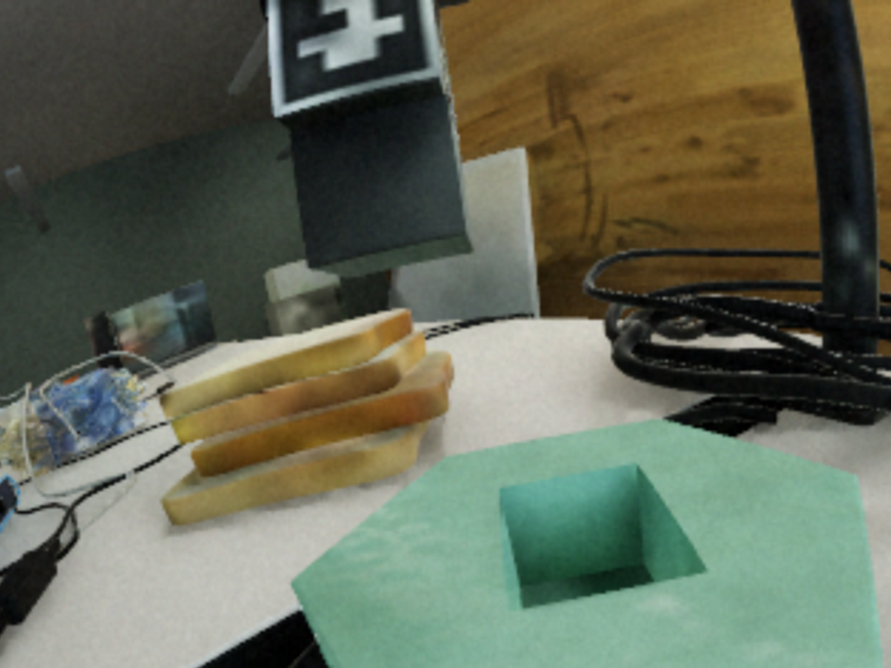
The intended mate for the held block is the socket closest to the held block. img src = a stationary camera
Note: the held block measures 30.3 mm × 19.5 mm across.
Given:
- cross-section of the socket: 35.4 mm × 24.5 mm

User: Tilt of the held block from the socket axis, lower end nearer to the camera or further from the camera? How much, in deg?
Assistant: 6° nearer
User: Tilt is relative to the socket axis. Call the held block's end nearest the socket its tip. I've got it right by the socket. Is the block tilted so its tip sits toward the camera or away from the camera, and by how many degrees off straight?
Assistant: Tip toward the camera, 6°
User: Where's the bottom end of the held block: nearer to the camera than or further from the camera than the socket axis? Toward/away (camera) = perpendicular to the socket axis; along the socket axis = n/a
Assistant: further
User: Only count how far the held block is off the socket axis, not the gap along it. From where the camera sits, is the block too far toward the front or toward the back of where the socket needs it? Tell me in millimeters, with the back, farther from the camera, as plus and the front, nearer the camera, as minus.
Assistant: +8.3 mm
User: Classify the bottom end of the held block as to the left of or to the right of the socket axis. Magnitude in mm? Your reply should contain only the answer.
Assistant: 18.4 mm left
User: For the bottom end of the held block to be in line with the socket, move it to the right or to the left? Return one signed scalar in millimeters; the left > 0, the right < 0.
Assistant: -18.4
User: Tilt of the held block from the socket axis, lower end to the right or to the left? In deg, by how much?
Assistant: 1° left
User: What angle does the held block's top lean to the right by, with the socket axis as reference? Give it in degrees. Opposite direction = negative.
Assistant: +1
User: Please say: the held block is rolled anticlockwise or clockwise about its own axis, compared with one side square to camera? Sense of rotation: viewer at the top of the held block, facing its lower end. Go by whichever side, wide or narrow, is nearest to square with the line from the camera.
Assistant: clockwise
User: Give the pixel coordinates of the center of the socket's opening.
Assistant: (585, 522)
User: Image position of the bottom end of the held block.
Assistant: (399, 258)
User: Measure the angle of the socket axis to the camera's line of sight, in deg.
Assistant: 61
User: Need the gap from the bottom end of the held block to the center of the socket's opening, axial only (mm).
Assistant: 40.4
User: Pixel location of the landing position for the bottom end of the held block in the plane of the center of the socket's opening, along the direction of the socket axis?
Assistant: (459, 521)
